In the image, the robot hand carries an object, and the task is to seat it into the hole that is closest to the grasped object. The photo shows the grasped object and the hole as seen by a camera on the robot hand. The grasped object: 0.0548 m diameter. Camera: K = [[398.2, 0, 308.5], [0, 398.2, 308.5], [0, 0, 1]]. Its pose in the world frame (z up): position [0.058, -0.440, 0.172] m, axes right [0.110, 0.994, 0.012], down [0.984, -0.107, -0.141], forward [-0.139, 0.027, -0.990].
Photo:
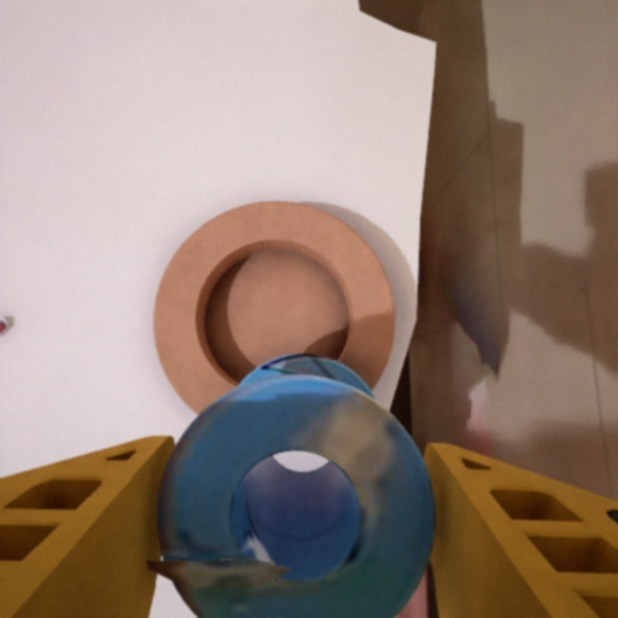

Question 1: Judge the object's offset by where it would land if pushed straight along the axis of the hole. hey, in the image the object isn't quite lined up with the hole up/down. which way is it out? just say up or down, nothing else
down

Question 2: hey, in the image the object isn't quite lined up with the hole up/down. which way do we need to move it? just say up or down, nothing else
up

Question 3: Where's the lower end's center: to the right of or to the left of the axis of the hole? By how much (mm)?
11.0 mm right

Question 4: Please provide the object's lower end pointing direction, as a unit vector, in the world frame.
[-0.10, 0.03, -0.99]

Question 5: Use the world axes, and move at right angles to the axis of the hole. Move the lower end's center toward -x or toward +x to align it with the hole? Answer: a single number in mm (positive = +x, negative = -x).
-43.0

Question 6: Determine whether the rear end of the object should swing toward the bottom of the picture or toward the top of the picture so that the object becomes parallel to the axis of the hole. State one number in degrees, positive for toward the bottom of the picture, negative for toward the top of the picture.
-6

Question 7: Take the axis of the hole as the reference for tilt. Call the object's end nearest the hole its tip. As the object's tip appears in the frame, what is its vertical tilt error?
Tip tilted up

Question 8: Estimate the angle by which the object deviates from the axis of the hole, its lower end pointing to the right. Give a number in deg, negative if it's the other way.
1

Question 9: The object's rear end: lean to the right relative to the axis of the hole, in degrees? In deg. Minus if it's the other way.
-1

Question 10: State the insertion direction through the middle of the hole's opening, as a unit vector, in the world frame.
[0.00, 0.00, -1.00]
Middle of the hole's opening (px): [274, 315]
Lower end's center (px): [302, 434]
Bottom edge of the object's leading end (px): [302, 517]
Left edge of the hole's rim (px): [195, 315]
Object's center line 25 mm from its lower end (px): [300, 459]

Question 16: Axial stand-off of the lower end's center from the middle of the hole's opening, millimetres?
Unclear when looking along the axis: probably 0 to 16 mm. A side view would settle it.
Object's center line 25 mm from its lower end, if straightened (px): [302, 450]
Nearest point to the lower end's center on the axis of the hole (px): [272, 311]
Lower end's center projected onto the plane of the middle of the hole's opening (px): [302, 428]
